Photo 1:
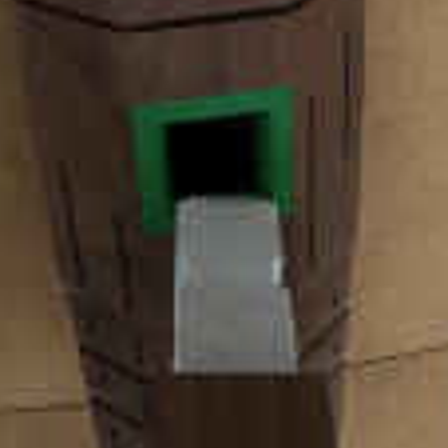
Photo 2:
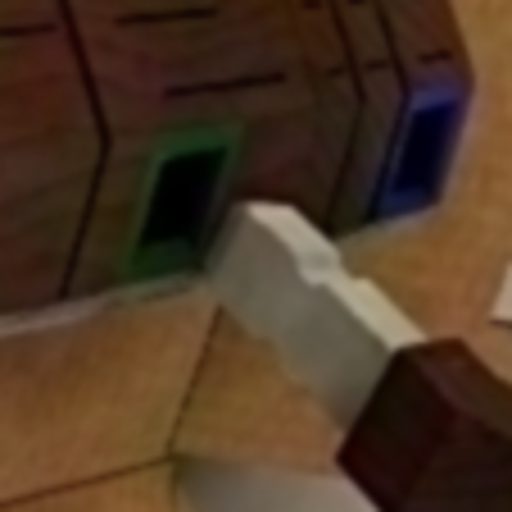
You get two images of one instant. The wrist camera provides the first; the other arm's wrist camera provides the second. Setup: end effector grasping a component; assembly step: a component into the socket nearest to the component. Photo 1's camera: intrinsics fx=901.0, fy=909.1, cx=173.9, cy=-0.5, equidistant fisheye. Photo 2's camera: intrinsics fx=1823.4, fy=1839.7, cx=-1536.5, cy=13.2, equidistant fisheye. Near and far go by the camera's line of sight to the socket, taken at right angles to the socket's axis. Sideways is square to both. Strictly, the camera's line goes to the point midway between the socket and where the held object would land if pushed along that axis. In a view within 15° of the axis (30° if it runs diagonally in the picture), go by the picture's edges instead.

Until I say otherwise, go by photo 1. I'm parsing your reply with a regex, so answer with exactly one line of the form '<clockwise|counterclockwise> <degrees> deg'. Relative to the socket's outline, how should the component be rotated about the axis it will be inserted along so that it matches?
counterclockwise 6 deg
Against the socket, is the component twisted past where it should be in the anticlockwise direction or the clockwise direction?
clockwise
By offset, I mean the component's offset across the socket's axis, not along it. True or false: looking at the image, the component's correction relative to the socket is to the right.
True
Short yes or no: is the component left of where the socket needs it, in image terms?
Yes
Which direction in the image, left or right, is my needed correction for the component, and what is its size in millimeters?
Right, 1 mm
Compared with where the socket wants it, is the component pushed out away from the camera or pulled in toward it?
Pushed out
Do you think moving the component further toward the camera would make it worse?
No
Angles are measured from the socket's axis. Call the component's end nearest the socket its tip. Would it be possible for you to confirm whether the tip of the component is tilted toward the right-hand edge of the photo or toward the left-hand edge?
It is tilted toward the right-hand edge.
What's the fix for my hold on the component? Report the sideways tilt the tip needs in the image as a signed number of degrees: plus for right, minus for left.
-7°
